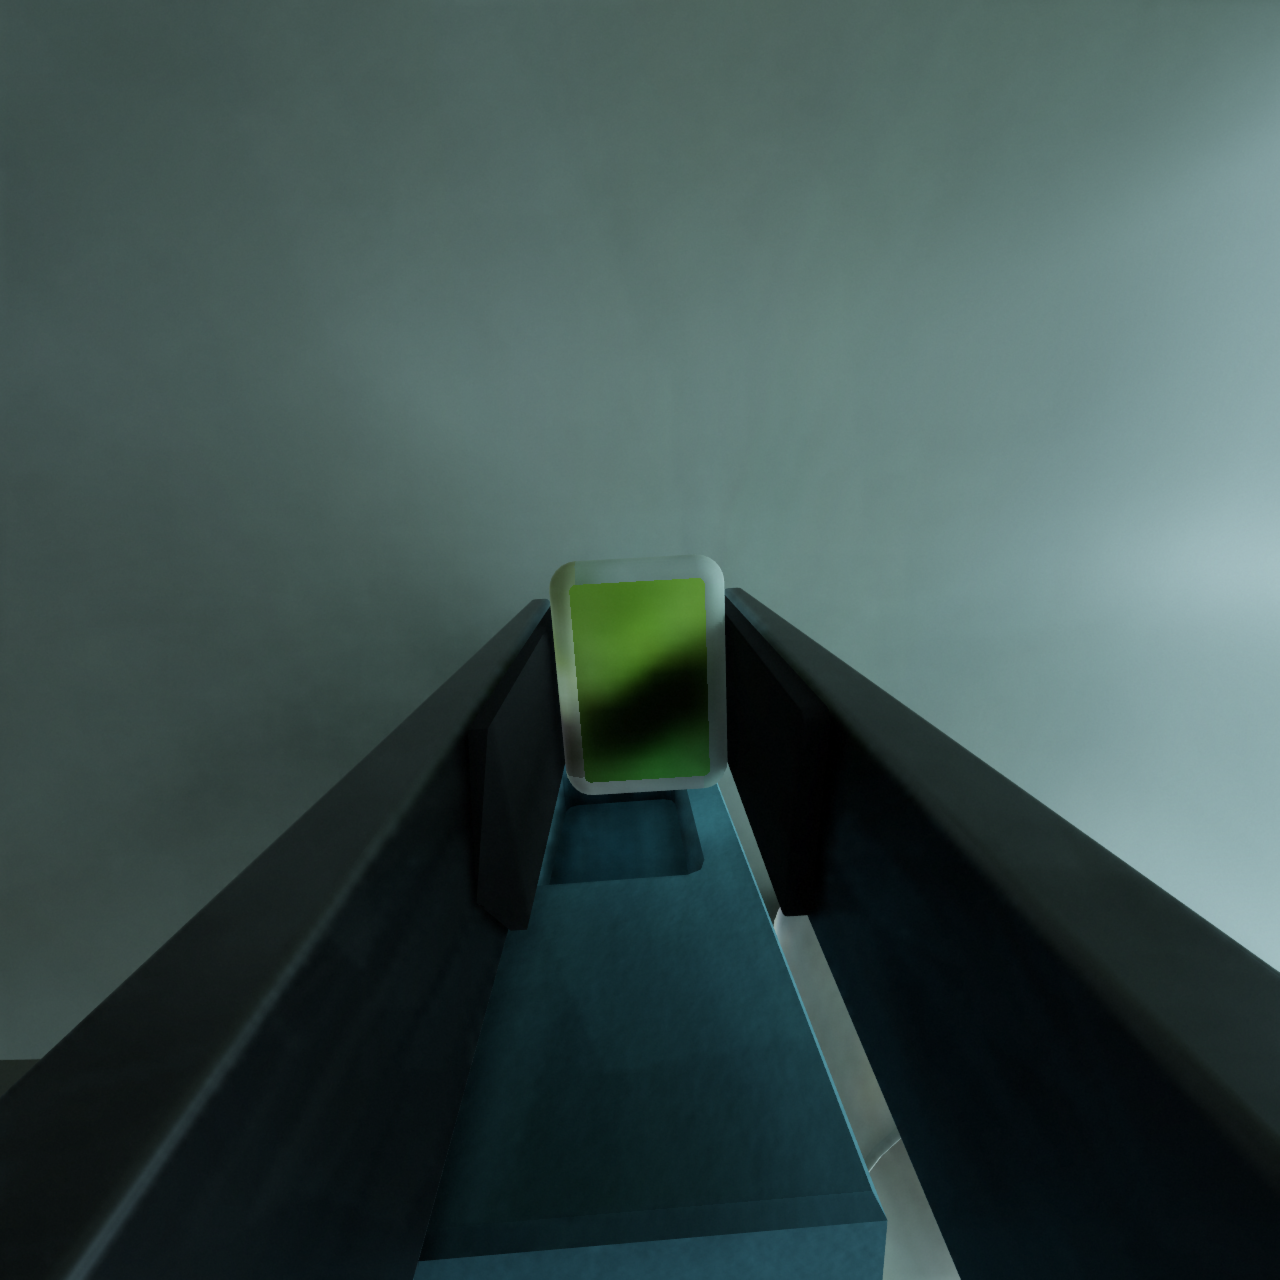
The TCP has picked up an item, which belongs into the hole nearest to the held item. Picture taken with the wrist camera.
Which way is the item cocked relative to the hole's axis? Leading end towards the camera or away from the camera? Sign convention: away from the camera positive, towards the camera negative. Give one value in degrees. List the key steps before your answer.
If it were straight, the item would be seen about 66° from end-on
It's seen about 67° from end-on
Its rear end leans 67 - 66 = 1° away from the camera, so its leading end points towards the camera
Answer: -1
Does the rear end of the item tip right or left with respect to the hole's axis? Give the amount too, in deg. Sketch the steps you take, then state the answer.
Leading end at x=644, y=734
30 mm back along its center line: x=637, y=615
If it were straight, that would be at x=636, y=616
The difference has a component of 0.7 px right
At about 4.2 px/mm, that's 0.7 / 4.2 = 0.2 mm
Its rear end leans asin(0.2 / 30) = 0° that way
Answer: 0°
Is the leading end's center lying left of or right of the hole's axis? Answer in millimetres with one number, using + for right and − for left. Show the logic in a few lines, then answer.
Leading end at x=644, y=734, hole at x=611, y=781
Gap along the axis ≈ 9.8 mm
Pushed straight in, it lands at x=646, y=769
Its miss has a component of 35.3 px right
Scale that way ≈ 4.0 px/mm
Offset = 35.3 / 4.0 = 8.8 mm
Answer: 8.8
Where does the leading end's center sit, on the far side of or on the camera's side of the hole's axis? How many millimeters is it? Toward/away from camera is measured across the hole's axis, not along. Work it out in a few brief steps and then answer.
Leading end at x=644, y=734, hole at x=611, y=781
Gap along the axis ≈ 9.8 mm
Pushed straight in, it lands at x=646, y=769
Its miss has a component of 9.1 px away from the camera
Scale that way ≈ 2.05 px/mm
Offset = 9.1 / 2.05 = 4.4 mm
Answer: 4.4 mm to the far side
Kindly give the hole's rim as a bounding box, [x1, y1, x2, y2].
[501, 724, 707, 888]
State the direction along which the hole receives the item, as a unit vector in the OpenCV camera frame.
[0.06, 0.98, 0.21]
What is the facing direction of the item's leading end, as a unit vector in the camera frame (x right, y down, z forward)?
[0.06, 0.98, 0.18]
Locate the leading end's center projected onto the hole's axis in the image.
x=608, y=744
